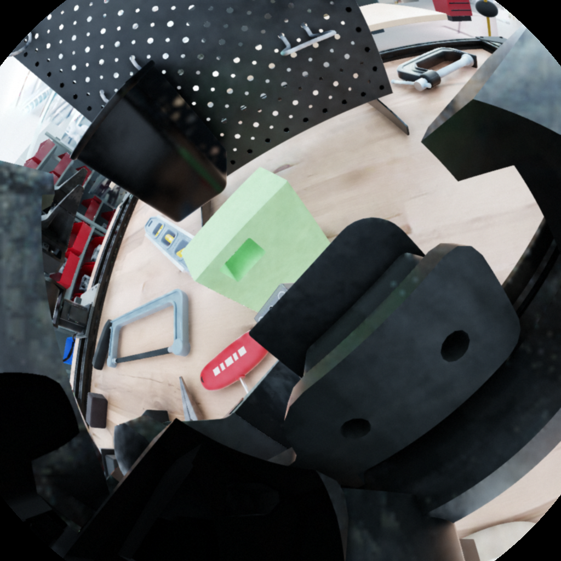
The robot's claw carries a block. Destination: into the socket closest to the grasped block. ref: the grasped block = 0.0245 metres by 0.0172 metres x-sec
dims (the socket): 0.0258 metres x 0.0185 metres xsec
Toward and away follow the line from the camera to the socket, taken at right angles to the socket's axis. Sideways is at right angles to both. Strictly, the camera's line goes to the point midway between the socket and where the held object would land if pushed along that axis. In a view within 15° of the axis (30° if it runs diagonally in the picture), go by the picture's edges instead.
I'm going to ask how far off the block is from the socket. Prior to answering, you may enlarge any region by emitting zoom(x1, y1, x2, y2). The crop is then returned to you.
zoom(200, 210, 330, 340)
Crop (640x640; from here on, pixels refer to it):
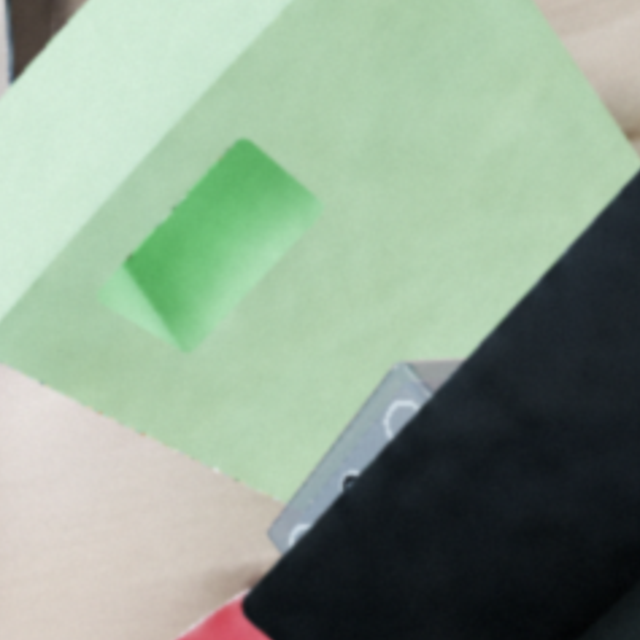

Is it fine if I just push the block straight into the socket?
No. Tilt the block's rear end 13.2° towards the camera, pivoting on its leading end. Roll it 19.7° clockwise, as seen from its rear end. Then slide it straight in.

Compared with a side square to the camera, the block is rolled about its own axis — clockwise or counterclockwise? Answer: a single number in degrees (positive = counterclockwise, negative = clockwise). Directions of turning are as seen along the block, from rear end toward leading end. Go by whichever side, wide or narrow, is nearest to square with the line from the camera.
30.5
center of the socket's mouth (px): (213, 250)
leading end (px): (376, 441)
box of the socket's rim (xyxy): [92, 133, 328, 355]
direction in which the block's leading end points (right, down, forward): [-0.60, -0.69, 0.41]
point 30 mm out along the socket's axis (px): (340, 404)
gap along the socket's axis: 36.7 mm
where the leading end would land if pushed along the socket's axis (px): (214, 246)
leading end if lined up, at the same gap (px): (374, 446)
